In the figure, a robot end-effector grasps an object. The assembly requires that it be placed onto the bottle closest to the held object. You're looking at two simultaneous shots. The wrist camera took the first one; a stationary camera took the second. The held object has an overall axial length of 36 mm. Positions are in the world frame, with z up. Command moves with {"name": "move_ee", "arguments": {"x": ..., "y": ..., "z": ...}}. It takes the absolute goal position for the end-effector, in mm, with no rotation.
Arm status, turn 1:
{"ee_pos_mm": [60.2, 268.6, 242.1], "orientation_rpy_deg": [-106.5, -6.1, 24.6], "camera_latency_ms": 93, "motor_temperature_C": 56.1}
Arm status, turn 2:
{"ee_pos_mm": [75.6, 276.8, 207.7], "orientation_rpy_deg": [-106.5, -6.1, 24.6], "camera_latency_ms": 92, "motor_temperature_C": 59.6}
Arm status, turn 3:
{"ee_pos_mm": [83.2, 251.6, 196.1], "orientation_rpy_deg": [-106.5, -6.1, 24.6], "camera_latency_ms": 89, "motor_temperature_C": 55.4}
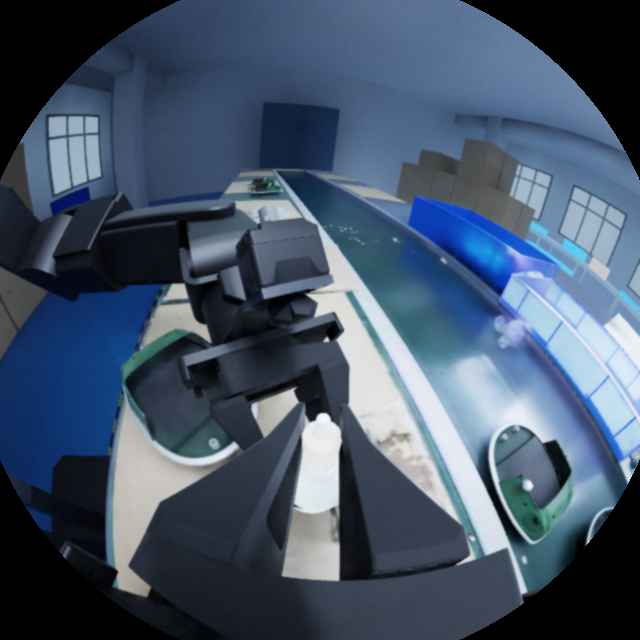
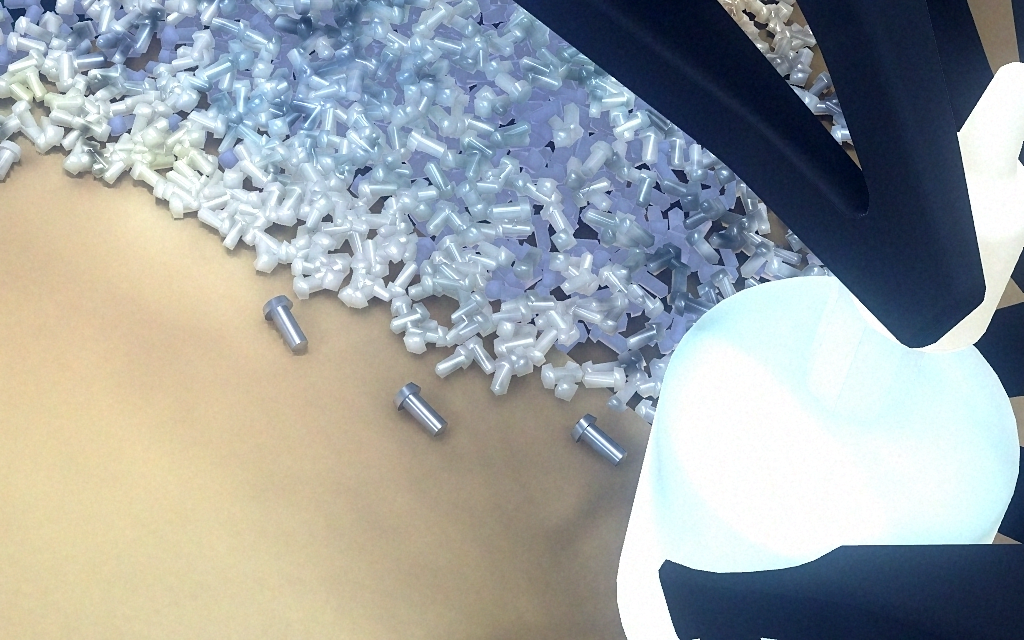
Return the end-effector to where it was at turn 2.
{"name": "move_ee", "arguments": {"x": 75.6, "y": 276.8, "z": 207.7}}
